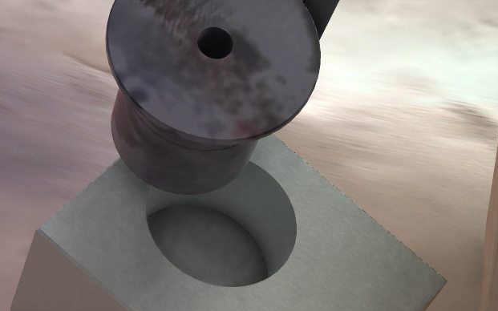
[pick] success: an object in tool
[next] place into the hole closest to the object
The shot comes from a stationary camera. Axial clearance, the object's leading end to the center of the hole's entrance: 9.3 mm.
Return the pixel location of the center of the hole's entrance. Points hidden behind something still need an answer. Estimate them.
[222, 217]

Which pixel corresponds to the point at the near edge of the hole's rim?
[194, 278]

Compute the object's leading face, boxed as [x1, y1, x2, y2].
[110, 66, 253, 197]

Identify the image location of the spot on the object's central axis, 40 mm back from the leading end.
[212, 50]

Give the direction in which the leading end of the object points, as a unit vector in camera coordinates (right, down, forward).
[-0.21, 0.41, 0.89]

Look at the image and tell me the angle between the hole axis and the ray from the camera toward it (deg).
33.5°

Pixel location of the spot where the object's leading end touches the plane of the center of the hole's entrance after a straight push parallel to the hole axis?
[174, 151]

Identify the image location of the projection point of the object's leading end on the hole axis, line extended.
[231, 198]

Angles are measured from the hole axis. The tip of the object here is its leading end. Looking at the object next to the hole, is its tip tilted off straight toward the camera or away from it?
Its tip is tilted off away from the camera.

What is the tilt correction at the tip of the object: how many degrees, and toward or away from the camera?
7.4° toward the camera

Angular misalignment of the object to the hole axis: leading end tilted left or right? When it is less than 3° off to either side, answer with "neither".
neither

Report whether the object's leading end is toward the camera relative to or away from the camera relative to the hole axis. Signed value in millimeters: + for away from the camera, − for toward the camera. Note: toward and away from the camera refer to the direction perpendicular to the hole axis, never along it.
12

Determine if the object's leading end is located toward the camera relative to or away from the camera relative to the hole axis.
Away
